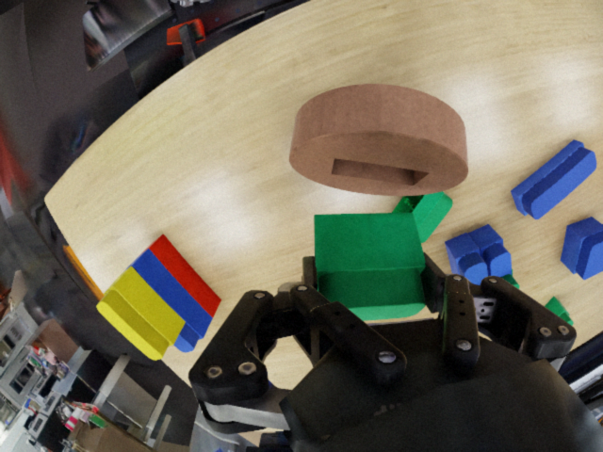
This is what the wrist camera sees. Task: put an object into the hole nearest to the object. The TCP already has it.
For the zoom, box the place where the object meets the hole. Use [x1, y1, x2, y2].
[240, 120, 480, 360]
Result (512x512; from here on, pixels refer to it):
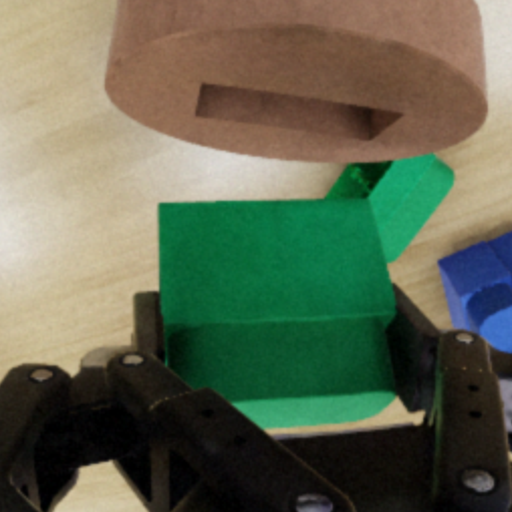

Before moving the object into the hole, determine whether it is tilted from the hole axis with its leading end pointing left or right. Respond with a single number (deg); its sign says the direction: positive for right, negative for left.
-12

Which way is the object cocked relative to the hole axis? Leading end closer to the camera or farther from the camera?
Farther

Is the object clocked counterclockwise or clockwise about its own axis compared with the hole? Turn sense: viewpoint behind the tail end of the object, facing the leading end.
Counterclockwise

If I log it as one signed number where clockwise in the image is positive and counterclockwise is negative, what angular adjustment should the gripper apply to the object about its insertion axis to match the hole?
2°

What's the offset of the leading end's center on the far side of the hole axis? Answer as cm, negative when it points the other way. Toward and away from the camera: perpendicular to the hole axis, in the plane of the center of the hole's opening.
-0.87

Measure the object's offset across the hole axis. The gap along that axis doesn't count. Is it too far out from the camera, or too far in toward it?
Too far in toward the camera, 8.7 mm.

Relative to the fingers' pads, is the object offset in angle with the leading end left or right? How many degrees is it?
0 degrees
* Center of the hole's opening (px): (295, 114)
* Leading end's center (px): (260, 229)
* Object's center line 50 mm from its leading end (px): (280, 385)
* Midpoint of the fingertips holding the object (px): (266, 315)
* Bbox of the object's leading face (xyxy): [157, 197, 370, 259]
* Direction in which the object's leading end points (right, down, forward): [0.00, -0.83, 0.56]
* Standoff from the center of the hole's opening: 4.12 cm
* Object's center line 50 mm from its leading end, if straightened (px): (241, 392)
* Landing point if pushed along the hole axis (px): (271, 103)
